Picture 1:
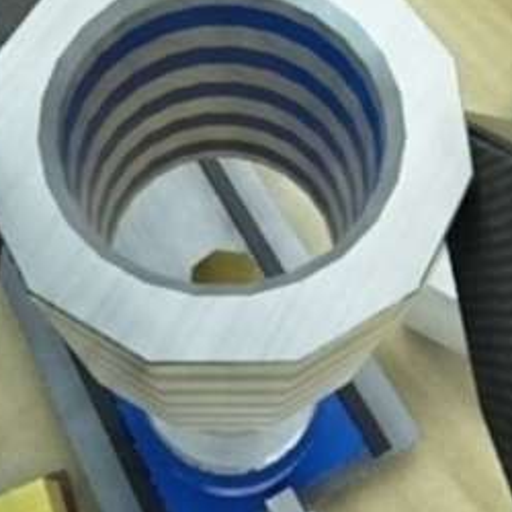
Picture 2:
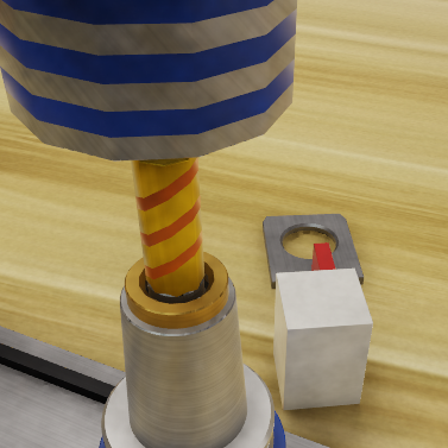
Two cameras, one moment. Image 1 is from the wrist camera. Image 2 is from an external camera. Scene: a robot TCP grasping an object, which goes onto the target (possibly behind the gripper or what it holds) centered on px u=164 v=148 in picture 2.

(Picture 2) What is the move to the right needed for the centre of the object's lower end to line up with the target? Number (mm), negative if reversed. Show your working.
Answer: Bottom at [155, 92], target at [164, 148]
Gap along the axis ≈ 10.9 mm
Pushed straight on, it lands at [160, 148]
Its miss has a component of 3.2 px to the left
Scale that way ≈ 5.53 px/mm
Offset = 3.2 / 5.53 = 0.6 mm
Answer: +0.6
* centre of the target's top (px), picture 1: [225, 285]
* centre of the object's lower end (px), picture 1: [222, 262]
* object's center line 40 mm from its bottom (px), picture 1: [220, 136]
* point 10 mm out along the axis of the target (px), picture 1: [225, 266]
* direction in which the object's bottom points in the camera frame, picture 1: [0.03, 0.43, 0.90]
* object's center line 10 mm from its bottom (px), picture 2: [150, 34]
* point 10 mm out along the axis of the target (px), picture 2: [159, 97]
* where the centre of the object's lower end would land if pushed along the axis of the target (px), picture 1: [222, 283]
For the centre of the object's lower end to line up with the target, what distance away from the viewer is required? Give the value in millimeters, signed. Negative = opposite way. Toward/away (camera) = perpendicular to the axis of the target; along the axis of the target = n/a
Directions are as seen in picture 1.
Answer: -0.3
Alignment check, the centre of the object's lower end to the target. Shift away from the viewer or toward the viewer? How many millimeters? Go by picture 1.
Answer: toward, 0.3 mm
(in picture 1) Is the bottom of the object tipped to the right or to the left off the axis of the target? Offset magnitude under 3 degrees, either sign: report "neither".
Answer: neither
